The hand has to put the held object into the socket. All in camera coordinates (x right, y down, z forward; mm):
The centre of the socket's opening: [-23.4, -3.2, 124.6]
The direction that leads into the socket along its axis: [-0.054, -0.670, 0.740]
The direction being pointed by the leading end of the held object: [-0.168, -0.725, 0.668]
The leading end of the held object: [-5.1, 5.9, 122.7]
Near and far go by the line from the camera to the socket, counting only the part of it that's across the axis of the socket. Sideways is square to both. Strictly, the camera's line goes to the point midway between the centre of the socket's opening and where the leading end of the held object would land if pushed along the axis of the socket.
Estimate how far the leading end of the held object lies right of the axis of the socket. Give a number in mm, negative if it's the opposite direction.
18
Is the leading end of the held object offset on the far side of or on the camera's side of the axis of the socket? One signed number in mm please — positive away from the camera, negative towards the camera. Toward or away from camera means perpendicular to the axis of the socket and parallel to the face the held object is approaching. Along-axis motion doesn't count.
3
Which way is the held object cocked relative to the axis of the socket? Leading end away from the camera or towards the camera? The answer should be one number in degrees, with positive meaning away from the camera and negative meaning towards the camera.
-4.3
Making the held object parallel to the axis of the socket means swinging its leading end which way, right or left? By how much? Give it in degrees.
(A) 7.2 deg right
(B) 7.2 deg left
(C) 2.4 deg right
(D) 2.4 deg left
A
